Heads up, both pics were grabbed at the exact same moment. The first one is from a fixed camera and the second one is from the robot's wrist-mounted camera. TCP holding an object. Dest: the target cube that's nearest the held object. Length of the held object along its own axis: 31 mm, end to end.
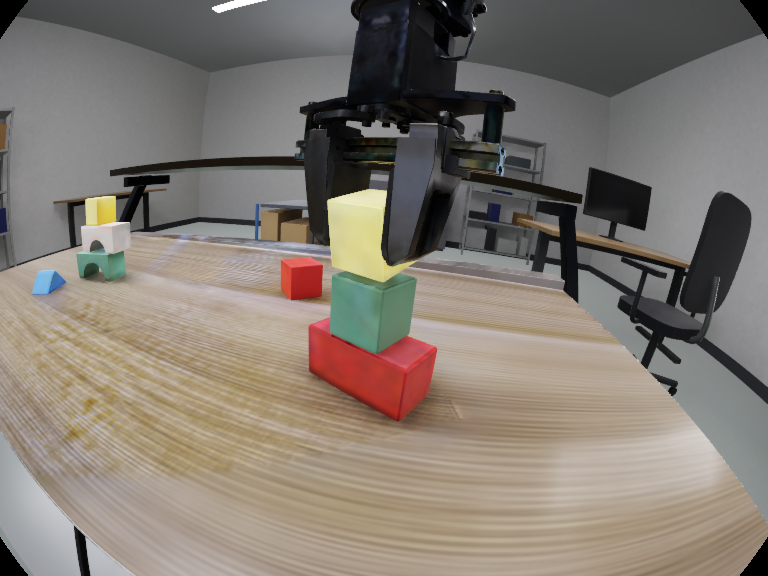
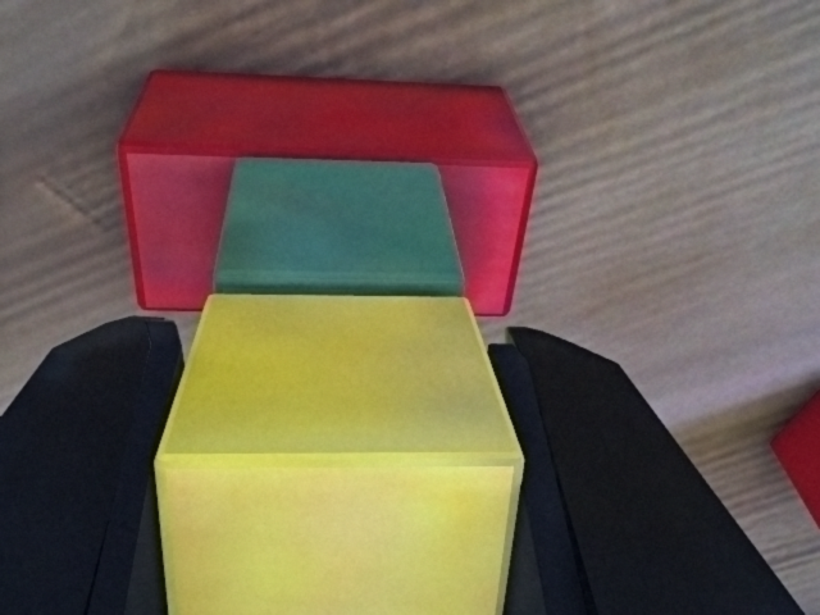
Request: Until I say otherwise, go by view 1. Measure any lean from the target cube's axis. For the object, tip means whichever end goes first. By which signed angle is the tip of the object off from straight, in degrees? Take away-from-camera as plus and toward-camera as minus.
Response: +10°

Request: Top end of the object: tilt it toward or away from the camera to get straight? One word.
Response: away

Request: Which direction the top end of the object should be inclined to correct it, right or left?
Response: It should be inclined to the right.
